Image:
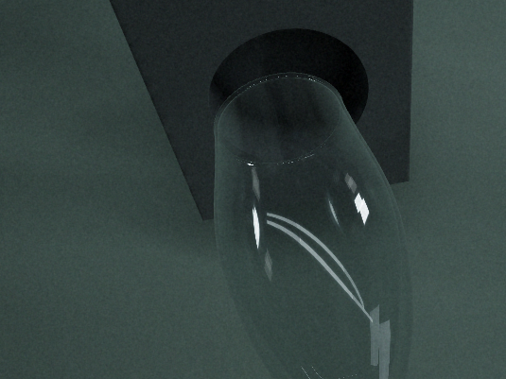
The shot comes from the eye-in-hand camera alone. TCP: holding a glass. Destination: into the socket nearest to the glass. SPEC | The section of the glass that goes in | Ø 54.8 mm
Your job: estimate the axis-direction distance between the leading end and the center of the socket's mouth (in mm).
4
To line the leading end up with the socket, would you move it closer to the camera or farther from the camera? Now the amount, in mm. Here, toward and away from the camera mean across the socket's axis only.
6 mm closer
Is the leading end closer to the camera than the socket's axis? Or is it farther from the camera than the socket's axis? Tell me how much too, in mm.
6 mm farther
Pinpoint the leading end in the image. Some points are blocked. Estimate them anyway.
(279, 122)
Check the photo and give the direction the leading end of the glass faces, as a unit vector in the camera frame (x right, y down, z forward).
[-0.20, -0.76, 0.61]
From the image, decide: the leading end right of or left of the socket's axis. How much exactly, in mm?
5 mm left
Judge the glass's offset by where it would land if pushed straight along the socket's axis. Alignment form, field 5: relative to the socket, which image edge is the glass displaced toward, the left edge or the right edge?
Left edge
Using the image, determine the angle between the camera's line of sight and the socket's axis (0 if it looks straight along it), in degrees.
38
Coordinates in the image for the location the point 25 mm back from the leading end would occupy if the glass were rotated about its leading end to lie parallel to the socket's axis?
(287, 169)
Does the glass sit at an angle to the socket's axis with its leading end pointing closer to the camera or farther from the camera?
closer
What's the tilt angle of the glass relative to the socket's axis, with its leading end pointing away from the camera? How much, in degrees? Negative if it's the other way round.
-8
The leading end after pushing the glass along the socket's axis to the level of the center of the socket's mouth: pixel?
(278, 114)
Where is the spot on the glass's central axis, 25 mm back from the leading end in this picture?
(293, 174)
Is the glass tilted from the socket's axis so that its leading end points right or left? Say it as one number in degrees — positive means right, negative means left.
-3
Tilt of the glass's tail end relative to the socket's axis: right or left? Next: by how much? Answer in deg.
3° right
